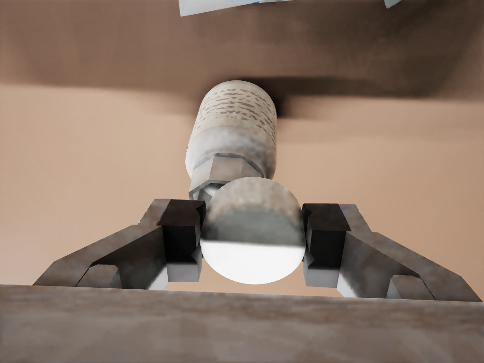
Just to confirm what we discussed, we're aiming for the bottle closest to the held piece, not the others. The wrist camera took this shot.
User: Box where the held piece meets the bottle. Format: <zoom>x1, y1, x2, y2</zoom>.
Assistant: <zoom>90, 90, 340, 340</zoom>
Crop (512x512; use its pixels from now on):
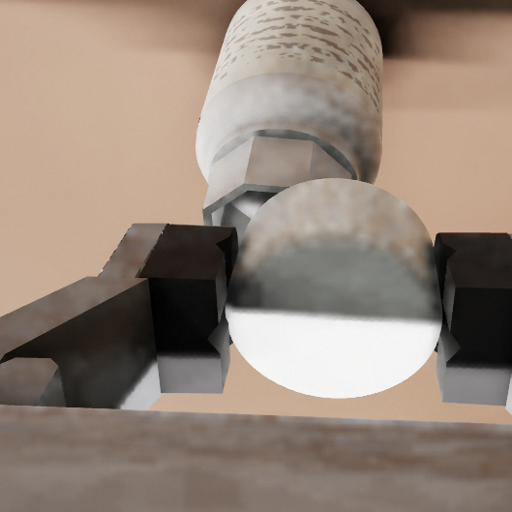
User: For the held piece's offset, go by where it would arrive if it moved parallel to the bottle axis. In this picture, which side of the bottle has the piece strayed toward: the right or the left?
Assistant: It has strayed toward the right.
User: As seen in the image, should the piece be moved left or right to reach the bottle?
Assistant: Left
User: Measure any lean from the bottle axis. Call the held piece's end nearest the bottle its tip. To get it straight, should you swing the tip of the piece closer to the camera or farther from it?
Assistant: closer
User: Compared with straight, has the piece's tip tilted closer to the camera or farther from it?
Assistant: Farther from the camera.
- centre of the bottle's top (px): [275, 236]
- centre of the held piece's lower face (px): [336, 261]
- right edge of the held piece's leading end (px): [433, 273]
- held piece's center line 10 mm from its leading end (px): [333, 304]
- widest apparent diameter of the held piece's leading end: 193 px
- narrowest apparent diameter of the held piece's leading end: 157 px
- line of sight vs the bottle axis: 50°
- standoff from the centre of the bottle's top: 4.1 mm
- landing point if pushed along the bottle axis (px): [338, 240]
